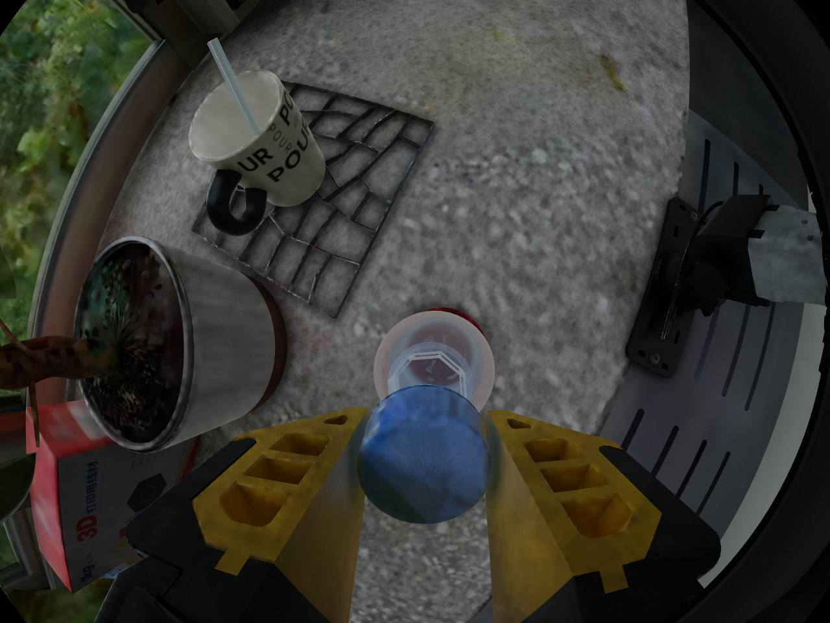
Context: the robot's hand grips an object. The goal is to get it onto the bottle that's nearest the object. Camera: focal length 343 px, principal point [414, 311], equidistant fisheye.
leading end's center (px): [425, 438]
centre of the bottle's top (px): [427, 393]
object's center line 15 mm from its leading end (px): [424, 467]
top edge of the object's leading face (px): [425, 382]
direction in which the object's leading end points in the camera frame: [0.04, -0.10, 0.99]
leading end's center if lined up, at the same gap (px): [423, 405]
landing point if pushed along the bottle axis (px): [428, 422]

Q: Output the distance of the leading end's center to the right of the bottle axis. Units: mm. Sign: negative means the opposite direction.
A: +0.6

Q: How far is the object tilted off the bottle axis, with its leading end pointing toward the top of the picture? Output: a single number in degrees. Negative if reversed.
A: +10

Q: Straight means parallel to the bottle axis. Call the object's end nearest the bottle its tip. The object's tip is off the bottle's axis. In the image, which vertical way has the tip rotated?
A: Up

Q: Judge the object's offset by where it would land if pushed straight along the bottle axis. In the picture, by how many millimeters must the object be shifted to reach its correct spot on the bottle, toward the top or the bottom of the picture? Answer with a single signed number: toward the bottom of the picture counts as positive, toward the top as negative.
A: -9.5 mm

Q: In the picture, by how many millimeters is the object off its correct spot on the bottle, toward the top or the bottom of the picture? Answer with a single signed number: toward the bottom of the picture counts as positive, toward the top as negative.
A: +9.5 mm

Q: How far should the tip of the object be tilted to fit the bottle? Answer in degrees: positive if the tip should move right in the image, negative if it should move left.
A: +3°
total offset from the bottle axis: 9.5 mm
